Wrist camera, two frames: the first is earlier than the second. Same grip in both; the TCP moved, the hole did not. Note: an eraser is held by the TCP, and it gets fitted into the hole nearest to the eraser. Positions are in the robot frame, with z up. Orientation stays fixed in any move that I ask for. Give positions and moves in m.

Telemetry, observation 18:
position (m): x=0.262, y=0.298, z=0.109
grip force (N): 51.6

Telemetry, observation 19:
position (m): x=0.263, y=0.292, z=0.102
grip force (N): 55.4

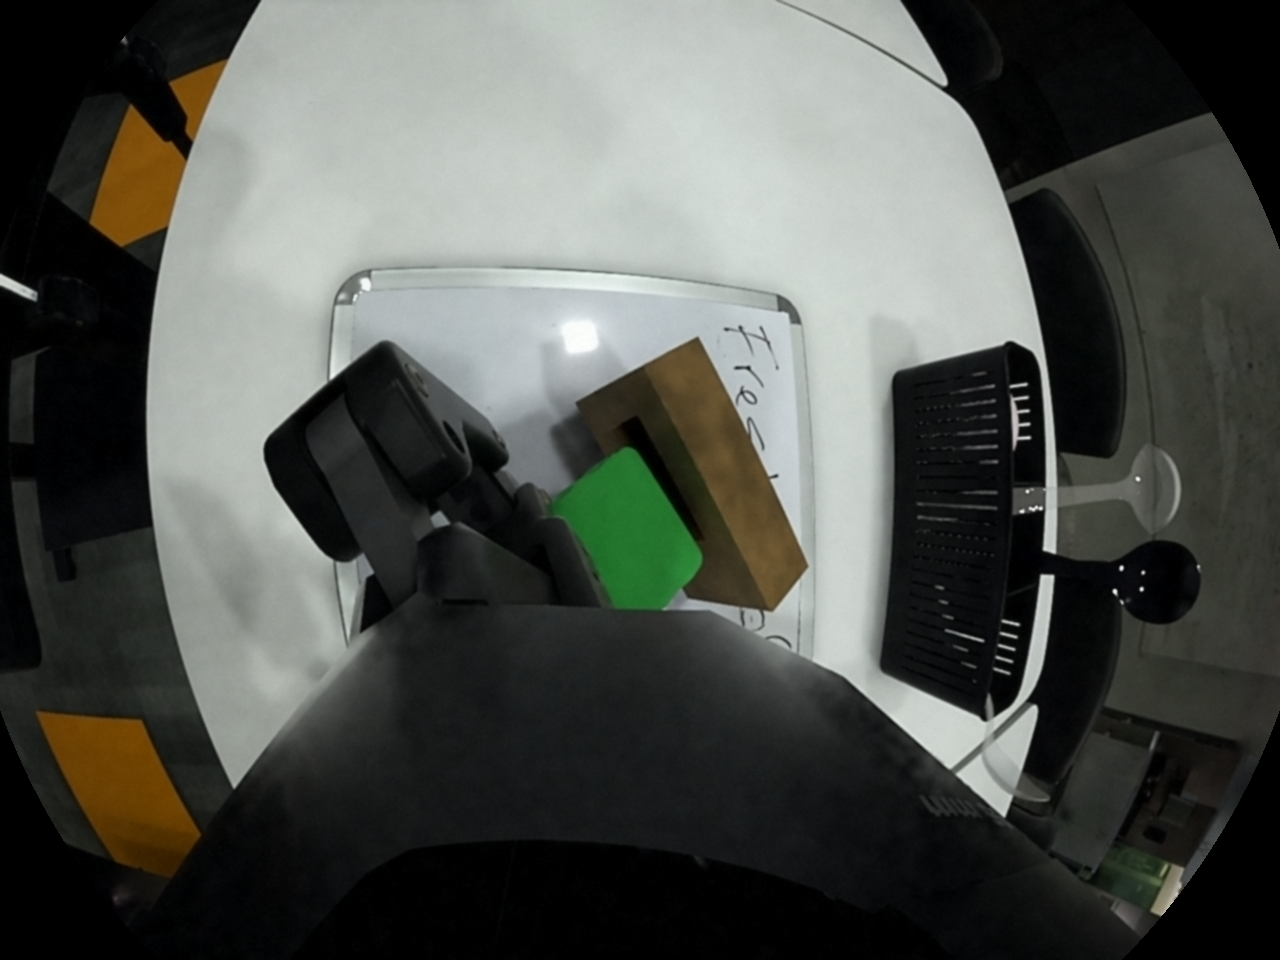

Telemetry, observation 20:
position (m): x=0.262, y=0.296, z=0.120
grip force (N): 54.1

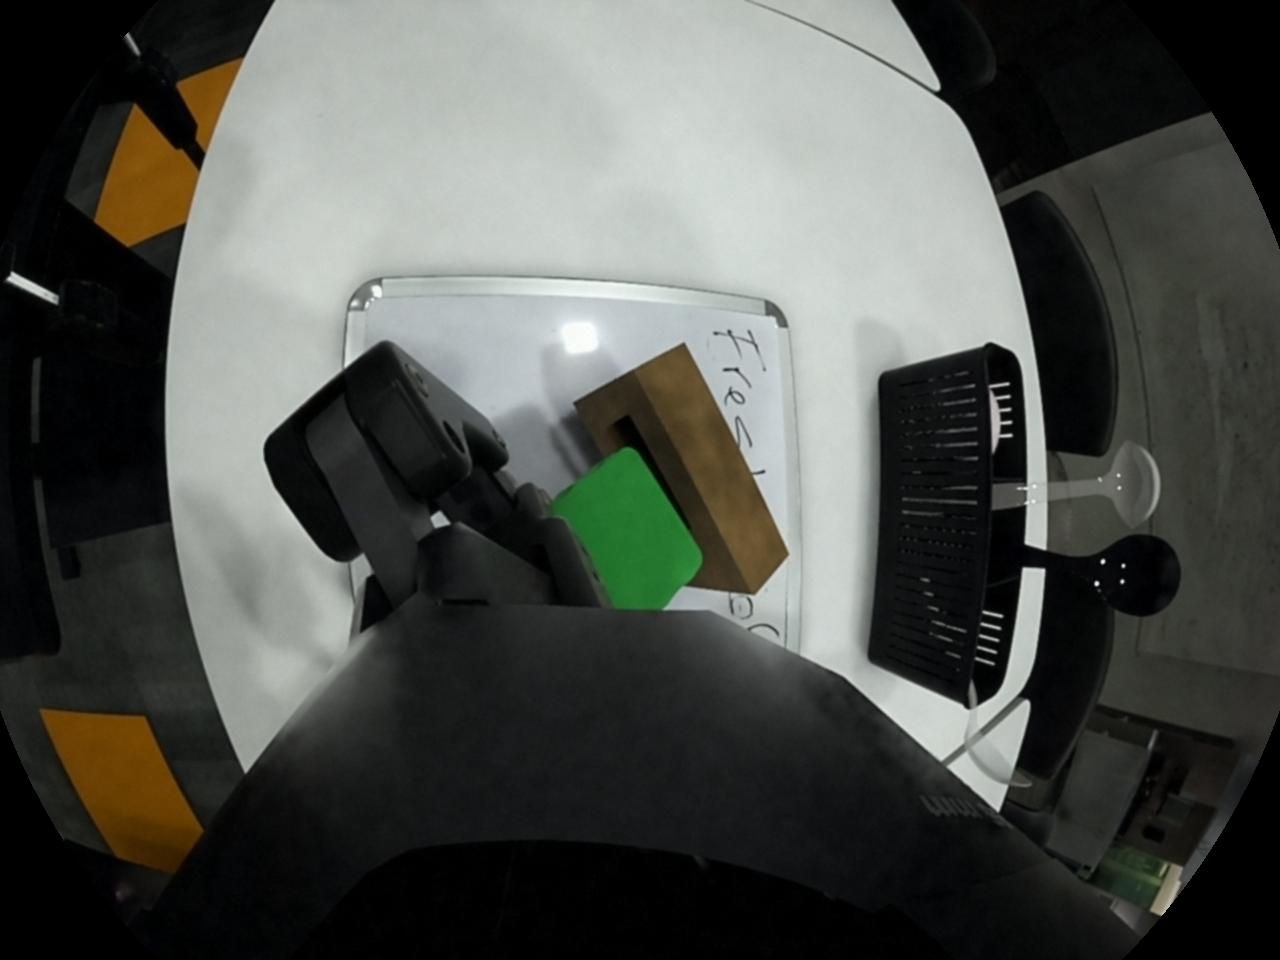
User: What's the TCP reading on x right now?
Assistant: 0.262

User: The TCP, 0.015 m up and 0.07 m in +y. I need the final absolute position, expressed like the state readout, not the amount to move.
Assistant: x=0.262, y=0.366, z=0.135

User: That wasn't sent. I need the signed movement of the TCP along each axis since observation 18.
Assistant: x=0.000, y=-0.002, z=0.011
